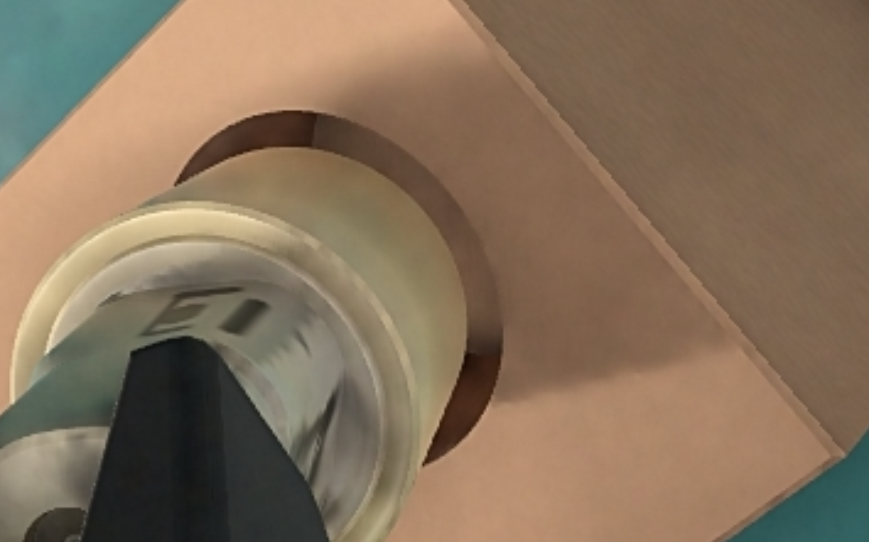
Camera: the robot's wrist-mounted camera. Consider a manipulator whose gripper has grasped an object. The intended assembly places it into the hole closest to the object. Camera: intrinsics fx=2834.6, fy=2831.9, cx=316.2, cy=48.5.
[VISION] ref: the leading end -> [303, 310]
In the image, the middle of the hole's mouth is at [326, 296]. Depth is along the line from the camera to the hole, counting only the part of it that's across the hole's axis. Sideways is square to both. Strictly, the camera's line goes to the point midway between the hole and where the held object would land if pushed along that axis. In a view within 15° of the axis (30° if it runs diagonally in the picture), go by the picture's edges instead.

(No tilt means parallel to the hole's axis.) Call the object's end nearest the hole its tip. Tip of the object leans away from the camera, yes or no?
Yes
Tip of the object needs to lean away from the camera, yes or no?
No
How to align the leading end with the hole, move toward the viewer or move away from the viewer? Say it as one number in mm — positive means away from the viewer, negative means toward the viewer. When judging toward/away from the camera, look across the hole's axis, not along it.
2
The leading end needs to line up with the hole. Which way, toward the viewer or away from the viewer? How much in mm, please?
Away, 2 mm
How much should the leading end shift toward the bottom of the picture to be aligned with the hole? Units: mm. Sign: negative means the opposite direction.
0
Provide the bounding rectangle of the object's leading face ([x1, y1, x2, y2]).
[142, 144, 468, 472]
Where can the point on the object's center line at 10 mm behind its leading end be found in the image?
[258, 358]
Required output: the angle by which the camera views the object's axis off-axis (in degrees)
22 deg
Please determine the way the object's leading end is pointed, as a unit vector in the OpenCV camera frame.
[0.24, -0.18, 0.95]
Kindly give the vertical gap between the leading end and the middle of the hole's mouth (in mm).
5 mm
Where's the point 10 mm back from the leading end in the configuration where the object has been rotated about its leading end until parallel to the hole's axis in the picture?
[215, 374]
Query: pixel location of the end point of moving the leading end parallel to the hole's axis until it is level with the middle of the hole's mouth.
[347, 277]
